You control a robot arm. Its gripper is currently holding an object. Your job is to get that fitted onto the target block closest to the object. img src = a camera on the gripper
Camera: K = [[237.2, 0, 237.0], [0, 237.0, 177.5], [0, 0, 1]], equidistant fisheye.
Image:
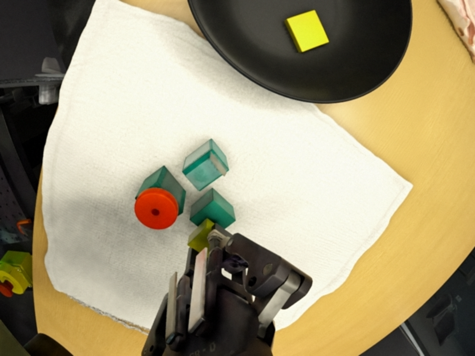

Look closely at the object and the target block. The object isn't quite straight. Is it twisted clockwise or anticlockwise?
anticlockwise

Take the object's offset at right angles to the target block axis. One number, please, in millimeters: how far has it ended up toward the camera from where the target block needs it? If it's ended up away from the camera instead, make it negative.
-11 mm

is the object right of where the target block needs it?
no

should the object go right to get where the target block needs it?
yes
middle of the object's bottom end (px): (209, 236)
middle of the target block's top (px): (212, 220)
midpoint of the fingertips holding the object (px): (211, 241)
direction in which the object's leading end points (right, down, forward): [-0.08, -0.35, 0.93]
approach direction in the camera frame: [-0.12, -0.42, 0.90]
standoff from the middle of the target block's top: 9 mm
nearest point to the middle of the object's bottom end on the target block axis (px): (213, 226)
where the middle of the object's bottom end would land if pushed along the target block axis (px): (209, 230)
